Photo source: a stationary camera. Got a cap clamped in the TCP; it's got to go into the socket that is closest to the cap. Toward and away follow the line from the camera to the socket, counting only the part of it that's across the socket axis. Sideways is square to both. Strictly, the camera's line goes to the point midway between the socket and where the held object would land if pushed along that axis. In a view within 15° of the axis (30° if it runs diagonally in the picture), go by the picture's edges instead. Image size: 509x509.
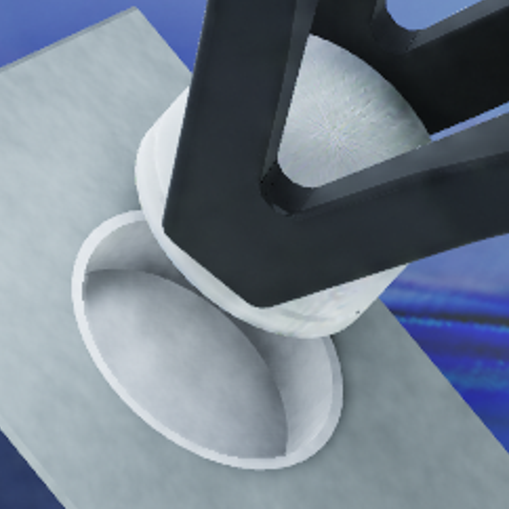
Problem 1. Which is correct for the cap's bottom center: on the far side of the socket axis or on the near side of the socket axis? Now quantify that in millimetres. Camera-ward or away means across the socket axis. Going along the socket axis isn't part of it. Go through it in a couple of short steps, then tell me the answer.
Bottom at (254, 222), socket at (209, 337)
Gap along the axis ≈ 4.9 mm
Pushed straight in, it lands at (232, 247)
Its miss has a component of 82.3 px to the far side
Scale that way ≈ 5.88 px/mm
Offset = 82.3 / 5.88 = 14.0 mm
Final answer: far side, 14.0 mm

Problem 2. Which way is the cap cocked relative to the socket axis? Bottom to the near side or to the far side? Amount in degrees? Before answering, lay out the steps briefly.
If it were straight, the cap would be seen about 51° from end-on
It's seen about 52° from end-on
Its rear end leans 52 - 51 = 1° to the far side, so its bottom points to the near side
Final answer: near side, 1°

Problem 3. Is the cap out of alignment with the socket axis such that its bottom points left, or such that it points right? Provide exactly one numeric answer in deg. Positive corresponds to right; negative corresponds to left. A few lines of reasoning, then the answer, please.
Bottom at (254, 222)
10 mm back along its center line: (304, 169)
If it were straight, that would be at (302, 168)
The difference has a component of 1.6 px right
At about 9.19 px/mm, that's 1.6 / 9.19 = 0.2 mm
Its rear end leans asin(0.2 / 10) = 1° that way, so its bottom points left
Final answer: -1

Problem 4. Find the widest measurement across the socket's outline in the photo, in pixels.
290 px

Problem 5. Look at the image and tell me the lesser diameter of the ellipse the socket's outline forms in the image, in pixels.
188 px

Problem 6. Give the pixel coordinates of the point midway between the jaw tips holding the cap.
(262, 193)

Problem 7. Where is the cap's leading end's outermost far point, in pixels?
(311, 159)
